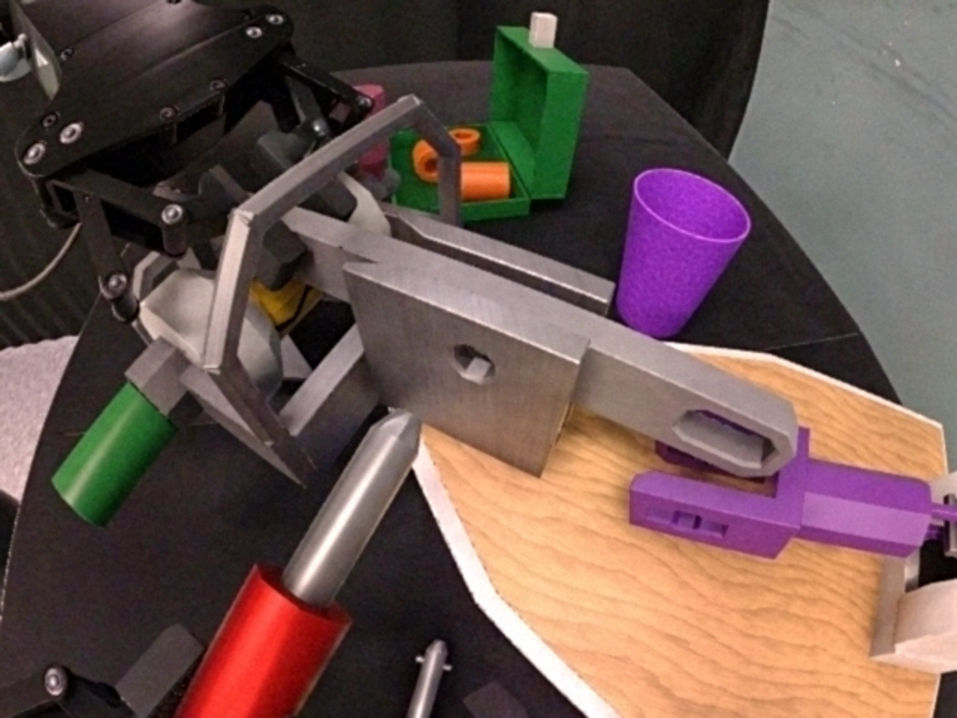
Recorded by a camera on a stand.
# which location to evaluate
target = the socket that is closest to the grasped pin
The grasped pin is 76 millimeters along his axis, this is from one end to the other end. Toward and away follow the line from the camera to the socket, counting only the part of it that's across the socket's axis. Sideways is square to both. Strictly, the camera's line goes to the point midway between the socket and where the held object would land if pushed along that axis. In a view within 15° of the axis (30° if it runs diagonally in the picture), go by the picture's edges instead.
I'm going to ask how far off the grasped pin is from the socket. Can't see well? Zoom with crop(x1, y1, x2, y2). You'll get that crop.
crop(230, 190, 600, 560)
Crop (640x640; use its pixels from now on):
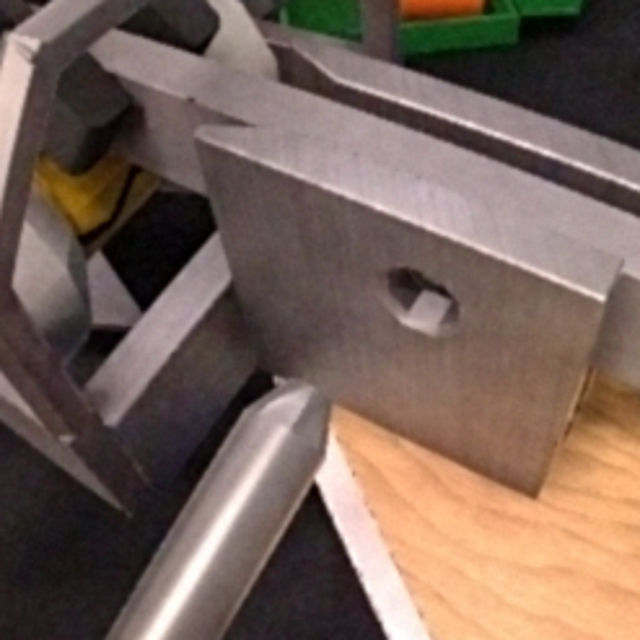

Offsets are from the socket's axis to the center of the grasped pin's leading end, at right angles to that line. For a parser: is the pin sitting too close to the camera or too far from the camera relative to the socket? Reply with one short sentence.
It is too close to the camera.

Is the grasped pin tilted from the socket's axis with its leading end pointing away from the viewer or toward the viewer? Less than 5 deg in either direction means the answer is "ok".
toward

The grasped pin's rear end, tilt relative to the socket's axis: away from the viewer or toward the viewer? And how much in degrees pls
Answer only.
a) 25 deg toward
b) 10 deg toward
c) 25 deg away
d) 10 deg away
d

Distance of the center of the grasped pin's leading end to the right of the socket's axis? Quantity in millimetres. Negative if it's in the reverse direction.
-3.9

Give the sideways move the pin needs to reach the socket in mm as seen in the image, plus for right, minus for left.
+3.9 mm

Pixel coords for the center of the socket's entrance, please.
(419, 302)

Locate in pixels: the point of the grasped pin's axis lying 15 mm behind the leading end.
(228, 528)

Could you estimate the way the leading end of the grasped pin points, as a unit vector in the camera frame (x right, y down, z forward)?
[0.47, -0.80, 0.37]

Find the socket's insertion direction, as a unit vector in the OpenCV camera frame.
[0.47, -0.71, 0.53]

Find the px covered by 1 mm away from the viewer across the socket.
4.5

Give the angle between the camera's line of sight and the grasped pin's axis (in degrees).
78

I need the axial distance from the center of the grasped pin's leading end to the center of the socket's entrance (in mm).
19.3

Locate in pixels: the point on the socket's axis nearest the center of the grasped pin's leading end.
(329, 437)
